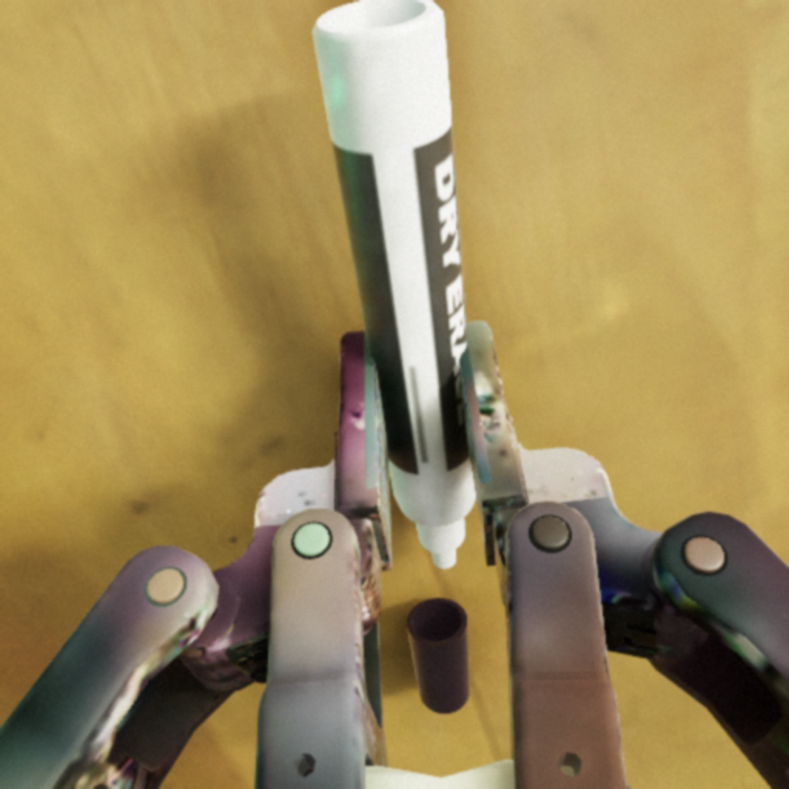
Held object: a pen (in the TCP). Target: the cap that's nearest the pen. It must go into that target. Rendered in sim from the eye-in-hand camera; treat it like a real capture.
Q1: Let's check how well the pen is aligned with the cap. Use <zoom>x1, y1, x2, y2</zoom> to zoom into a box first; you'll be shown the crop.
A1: <zoom>350, 410, 610, 670</zoom>
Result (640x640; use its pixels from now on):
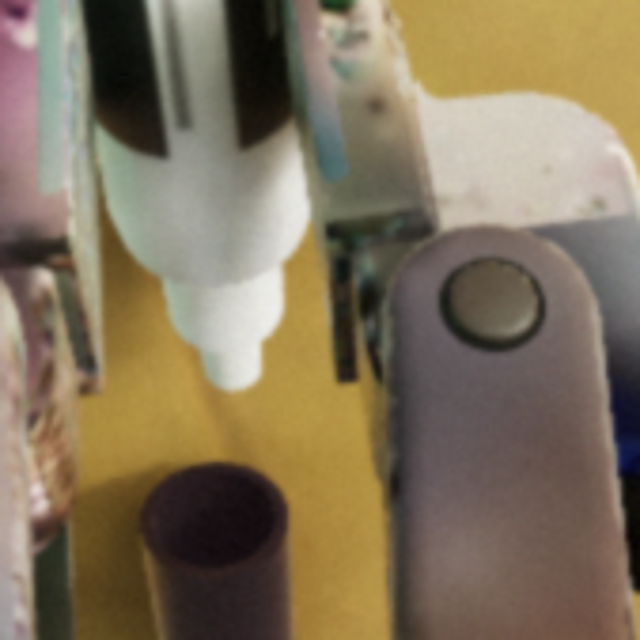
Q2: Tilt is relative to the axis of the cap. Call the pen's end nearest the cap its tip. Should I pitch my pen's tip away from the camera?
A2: No.
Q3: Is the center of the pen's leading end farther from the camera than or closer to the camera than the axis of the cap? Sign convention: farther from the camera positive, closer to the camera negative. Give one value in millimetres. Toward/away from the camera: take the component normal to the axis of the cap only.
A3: -2
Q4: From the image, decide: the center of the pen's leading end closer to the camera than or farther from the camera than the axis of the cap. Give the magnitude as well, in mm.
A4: Closer, 2 mm
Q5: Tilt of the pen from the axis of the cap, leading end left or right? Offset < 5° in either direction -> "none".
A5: none
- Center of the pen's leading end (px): (233, 367)
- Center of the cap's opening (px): (213, 518)
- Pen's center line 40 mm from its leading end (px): (192, 38)
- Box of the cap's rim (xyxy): [154, 472, 274, 566]
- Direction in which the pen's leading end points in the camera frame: [0.12, 0.76, 0.64]
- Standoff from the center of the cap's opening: 21 mm
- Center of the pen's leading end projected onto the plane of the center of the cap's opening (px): (249, 532)
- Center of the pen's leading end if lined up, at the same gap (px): (195, 354)
